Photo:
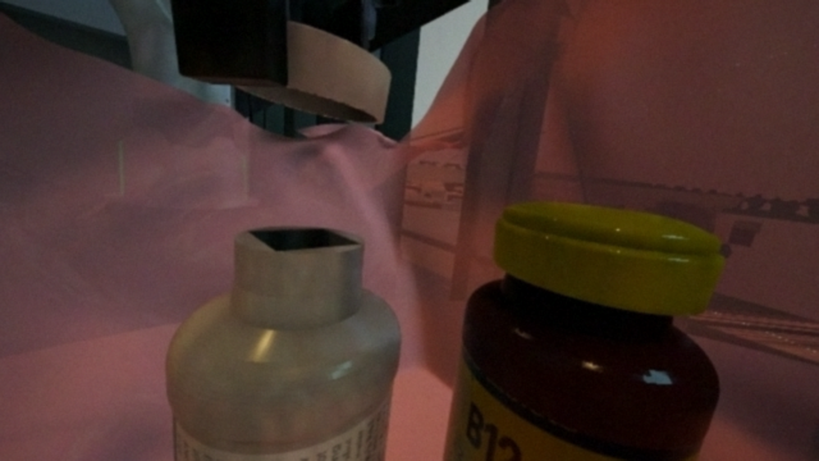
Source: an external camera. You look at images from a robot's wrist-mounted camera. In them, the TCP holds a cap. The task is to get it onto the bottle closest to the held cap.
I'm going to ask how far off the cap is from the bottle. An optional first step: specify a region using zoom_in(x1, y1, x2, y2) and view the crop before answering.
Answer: zoom_in(120, 0, 470, 350)
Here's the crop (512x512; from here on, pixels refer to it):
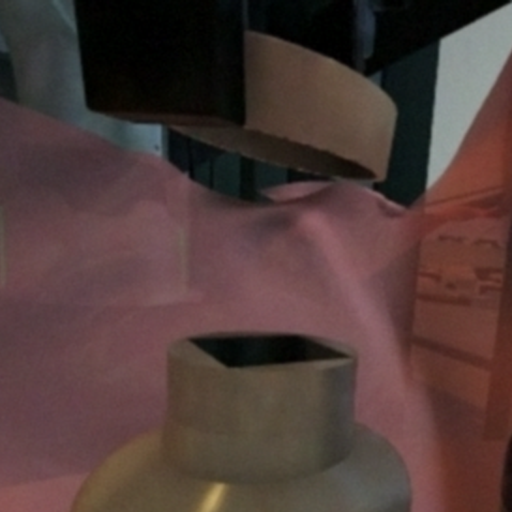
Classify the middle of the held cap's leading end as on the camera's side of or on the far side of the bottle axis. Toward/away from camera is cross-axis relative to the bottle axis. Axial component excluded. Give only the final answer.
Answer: Far side
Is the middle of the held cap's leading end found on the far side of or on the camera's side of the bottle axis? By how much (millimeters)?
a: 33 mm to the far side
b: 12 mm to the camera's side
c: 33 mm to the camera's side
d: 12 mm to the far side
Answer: d
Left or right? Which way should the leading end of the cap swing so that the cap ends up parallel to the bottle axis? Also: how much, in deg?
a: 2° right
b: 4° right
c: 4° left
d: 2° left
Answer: b
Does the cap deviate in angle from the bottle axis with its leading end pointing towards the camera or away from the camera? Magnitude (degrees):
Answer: 4° away
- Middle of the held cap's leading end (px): (282, 154)
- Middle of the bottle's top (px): (270, 347)
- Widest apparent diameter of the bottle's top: 191 px
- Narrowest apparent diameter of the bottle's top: 40 px
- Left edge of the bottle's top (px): (167, 344)
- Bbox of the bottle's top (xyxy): [167, 330, 358, 371]
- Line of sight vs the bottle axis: 77°
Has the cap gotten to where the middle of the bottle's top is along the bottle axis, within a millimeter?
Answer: No
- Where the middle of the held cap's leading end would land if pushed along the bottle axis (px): (273, 334)
